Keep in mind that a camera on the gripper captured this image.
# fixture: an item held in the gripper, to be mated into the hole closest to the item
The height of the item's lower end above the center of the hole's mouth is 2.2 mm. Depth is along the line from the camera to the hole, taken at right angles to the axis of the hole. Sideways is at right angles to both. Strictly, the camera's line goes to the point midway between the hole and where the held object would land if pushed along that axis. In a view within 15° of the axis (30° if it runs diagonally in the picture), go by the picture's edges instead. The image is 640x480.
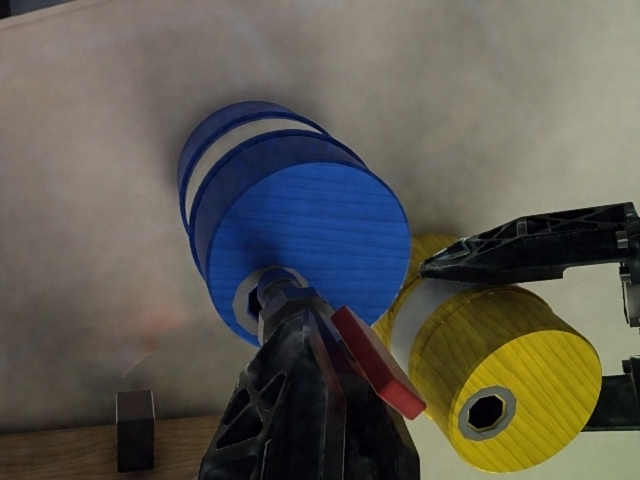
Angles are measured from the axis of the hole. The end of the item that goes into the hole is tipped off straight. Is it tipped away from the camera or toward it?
toward
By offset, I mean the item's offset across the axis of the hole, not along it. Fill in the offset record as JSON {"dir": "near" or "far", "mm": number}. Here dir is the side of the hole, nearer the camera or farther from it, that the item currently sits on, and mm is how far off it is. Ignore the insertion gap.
{"dir": "near", "mm": 6}
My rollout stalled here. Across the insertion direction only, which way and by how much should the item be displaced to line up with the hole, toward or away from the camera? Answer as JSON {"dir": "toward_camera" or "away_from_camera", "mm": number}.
{"dir": "away_from_camera", "mm": 6}
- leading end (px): (274, 283)
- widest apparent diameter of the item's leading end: 38 px
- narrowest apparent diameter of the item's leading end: 31 px
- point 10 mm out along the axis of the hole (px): (280, 318)
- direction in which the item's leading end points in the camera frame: [-0.33, -0.44, 0.84]
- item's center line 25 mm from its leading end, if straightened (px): (297, 326)
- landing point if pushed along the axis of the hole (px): (272, 279)
